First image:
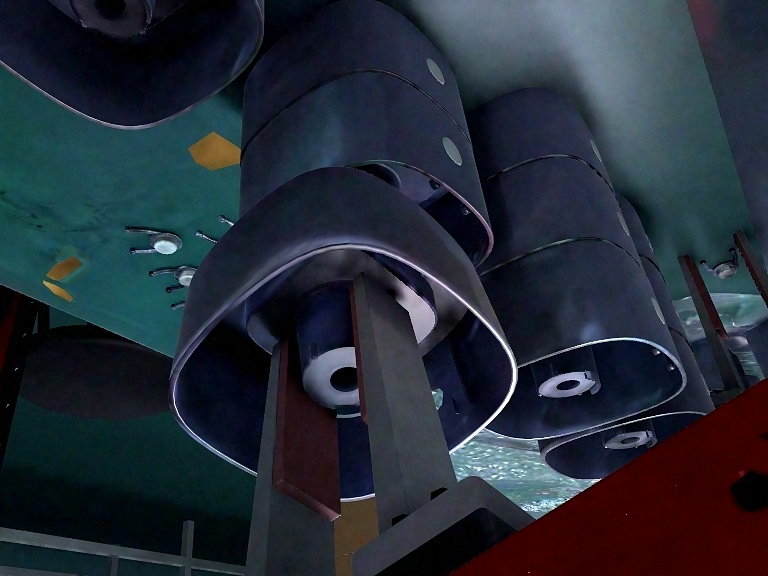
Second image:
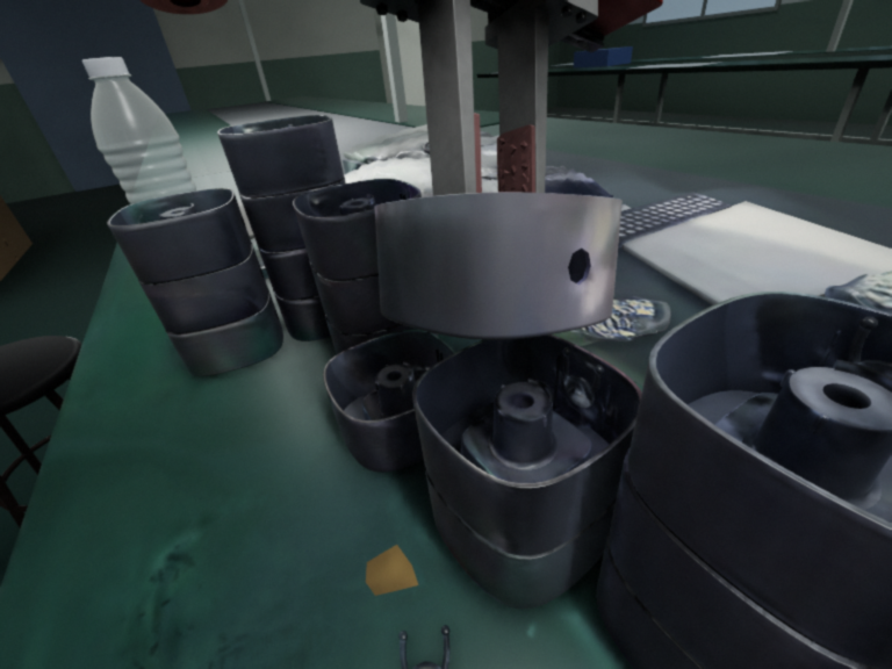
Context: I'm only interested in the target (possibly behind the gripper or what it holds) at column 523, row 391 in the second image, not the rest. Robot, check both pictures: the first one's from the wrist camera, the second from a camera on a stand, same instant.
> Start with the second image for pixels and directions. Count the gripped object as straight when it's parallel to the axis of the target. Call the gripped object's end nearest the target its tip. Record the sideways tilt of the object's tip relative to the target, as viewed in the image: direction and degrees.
Left, 2°
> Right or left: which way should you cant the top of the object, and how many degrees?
Left, 2 degrees
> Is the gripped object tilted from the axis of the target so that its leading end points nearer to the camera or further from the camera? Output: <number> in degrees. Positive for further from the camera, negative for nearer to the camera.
-21
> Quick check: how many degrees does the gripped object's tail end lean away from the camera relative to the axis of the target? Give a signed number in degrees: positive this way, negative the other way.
21
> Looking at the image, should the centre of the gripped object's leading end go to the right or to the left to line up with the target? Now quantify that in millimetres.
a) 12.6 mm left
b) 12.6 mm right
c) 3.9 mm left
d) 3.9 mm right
b
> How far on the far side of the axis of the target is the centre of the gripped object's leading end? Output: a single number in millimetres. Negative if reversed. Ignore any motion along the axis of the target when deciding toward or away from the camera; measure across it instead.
14.5
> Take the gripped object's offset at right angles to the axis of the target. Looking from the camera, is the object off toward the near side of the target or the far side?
Far side
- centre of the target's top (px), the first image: (368, 251)
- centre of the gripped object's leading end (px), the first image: (336, 297)
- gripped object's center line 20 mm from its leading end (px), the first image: (341, 337)
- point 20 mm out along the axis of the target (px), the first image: (372, 298)
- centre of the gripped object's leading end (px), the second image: (491, 314)
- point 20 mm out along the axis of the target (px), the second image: (524, 351)
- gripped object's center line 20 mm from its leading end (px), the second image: (492, 264)
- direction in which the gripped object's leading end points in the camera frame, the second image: [0.01, 0.97, 0.23]
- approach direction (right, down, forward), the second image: [0.09, 0.83, 0.55]
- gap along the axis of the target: 28.3 mm
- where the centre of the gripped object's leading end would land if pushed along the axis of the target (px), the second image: (493, 368)
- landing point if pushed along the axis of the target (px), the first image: (332, 227)
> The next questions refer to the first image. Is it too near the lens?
Yes
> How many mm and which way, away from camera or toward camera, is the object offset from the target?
15.2 mm toward the camera.
